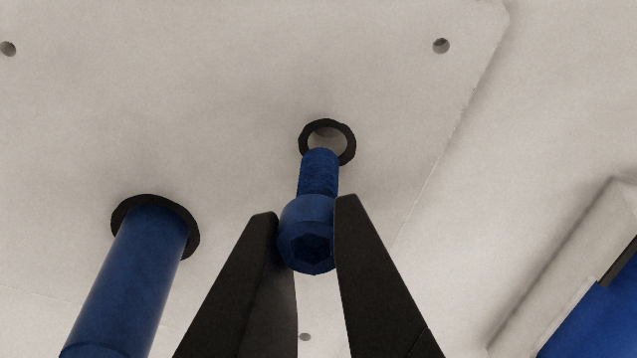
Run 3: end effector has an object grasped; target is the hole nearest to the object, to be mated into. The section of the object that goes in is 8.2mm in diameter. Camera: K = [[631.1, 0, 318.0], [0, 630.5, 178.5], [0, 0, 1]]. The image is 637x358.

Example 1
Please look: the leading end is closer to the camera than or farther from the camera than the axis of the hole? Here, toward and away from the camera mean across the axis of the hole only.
farther
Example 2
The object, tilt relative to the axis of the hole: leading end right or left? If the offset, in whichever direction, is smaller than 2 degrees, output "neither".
neither
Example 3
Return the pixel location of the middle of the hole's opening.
[327, 144]
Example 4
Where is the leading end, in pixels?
[320, 162]
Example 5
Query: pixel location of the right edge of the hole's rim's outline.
[347, 145]
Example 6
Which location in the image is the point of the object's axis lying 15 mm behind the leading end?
[315, 203]
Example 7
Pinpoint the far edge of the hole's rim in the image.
[326, 161]
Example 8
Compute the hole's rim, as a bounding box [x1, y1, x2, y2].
[307, 127, 347, 161]
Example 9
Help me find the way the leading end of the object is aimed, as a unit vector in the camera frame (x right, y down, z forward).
[0.06, -0.56, 0.82]
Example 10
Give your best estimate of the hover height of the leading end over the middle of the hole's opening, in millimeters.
4.7
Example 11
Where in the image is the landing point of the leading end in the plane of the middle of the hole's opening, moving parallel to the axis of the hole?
[321, 150]
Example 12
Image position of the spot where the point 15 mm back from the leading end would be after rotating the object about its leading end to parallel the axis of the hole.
[316, 204]
